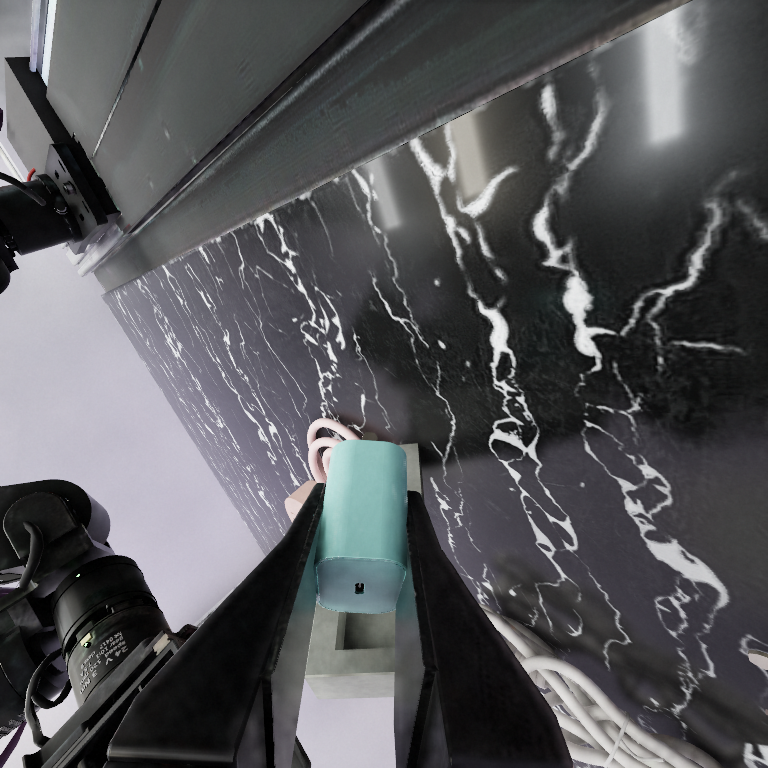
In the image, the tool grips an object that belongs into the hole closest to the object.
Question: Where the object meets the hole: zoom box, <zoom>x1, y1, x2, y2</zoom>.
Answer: <zoom>240, 390, 550, 700</zoom>
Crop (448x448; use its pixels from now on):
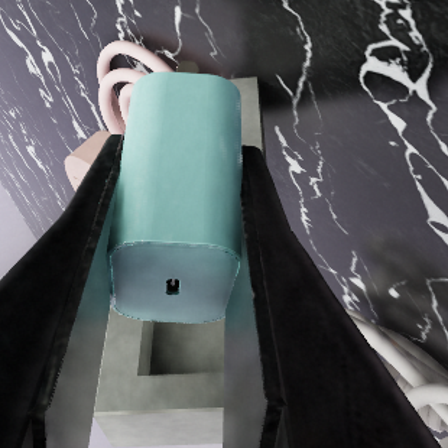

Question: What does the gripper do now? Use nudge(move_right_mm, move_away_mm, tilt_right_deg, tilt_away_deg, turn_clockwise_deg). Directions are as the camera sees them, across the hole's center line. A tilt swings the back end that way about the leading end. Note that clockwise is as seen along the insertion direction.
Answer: nudge(0.0, 0.0, -9, 11, -1)
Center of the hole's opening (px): (192,293)
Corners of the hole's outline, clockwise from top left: (152,230), (238,224), (242,371), (137,376)
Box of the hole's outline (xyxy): [137, 224, 242, 376]
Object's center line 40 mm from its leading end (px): (182,153)
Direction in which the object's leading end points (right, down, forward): [-0.08, 0.74, 0.67]
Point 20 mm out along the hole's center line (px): (181,255)
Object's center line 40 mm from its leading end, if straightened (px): (145,134)
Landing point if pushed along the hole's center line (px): (192,293)
